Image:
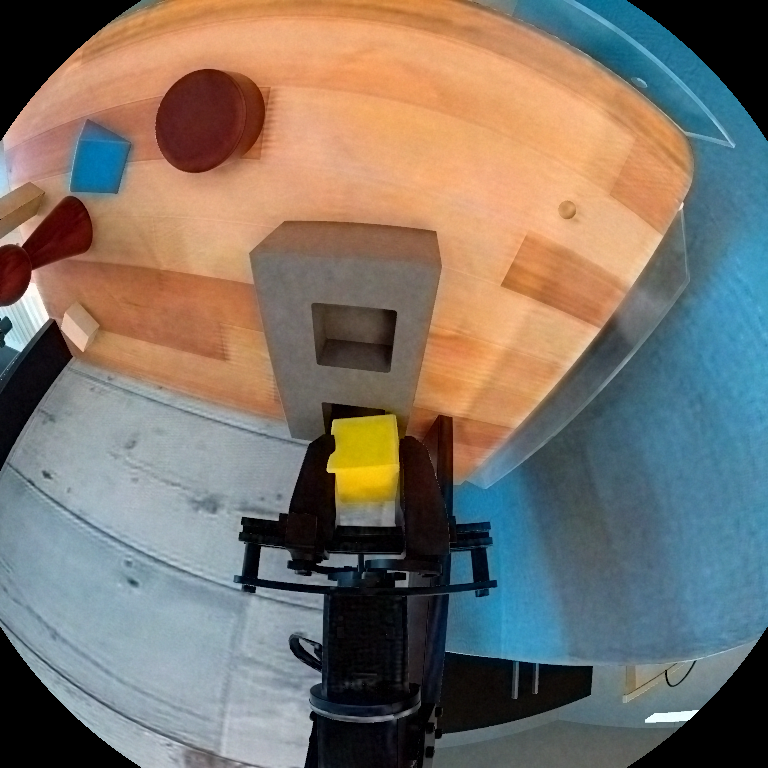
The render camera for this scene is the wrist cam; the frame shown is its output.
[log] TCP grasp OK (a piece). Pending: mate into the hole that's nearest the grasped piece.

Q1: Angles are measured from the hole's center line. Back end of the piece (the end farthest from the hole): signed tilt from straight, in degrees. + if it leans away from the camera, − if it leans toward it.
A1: -8°
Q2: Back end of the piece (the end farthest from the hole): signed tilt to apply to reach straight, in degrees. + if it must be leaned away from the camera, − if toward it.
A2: 8°
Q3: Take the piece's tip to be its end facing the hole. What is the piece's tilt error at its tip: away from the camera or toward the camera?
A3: The tip is off by 8° away from the camera.
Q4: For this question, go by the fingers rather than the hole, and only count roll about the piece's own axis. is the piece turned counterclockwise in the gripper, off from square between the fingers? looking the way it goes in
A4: yes
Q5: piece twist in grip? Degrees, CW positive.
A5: -9°
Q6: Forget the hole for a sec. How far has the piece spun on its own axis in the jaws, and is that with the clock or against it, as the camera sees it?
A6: 9 degrees against the clock
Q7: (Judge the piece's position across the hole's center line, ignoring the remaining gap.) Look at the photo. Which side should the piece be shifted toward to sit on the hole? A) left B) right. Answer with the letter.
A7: A
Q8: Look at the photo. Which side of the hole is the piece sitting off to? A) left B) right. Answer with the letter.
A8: B
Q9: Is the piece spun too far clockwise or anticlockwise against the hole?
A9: anticlockwise
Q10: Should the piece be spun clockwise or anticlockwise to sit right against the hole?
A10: clockwise
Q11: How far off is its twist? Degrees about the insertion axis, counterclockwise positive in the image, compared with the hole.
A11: +11
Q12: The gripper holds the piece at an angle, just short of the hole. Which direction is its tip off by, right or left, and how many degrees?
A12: Left, 5 degrees
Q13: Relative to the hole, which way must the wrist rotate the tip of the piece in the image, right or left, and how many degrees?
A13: Right, 5 degrees
